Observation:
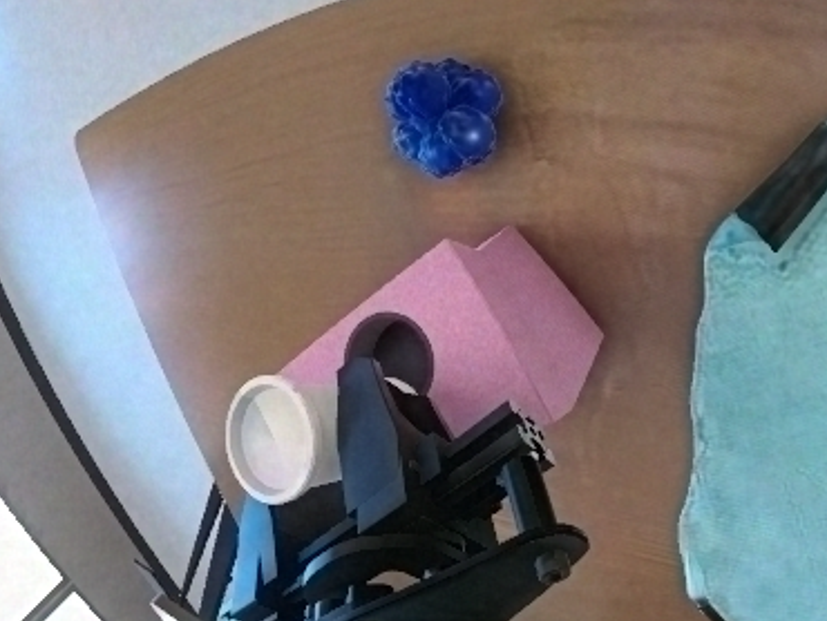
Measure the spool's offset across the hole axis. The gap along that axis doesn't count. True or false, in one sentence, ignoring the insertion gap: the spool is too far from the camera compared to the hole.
False, it is not too far from the camera.
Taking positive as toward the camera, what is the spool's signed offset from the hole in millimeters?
+3 mm
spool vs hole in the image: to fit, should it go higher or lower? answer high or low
high
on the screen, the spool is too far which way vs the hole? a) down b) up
a
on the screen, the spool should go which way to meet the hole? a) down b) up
b
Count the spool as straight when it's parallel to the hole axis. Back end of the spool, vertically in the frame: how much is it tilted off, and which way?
6°, up
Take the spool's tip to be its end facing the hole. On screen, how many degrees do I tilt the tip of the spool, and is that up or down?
6°, up
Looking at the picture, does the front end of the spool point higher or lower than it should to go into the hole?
lower
